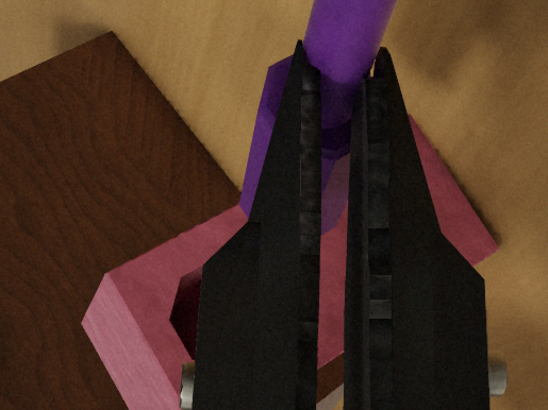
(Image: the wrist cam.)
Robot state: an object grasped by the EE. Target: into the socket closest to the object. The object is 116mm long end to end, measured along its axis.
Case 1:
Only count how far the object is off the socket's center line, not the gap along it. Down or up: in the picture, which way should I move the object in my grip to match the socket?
down

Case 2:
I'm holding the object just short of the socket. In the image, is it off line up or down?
up

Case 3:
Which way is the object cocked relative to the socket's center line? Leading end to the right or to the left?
right

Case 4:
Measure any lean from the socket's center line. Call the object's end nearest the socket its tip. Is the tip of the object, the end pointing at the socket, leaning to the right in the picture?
Yes

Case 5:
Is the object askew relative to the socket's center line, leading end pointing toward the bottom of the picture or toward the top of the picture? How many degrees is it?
1.7° down

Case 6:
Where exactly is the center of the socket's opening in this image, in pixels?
[226, 312]

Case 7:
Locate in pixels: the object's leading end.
[291, 199]

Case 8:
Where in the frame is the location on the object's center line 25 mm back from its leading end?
[309, 141]

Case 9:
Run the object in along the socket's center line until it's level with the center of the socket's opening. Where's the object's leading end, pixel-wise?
[248, 248]

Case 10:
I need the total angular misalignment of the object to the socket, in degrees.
10.1
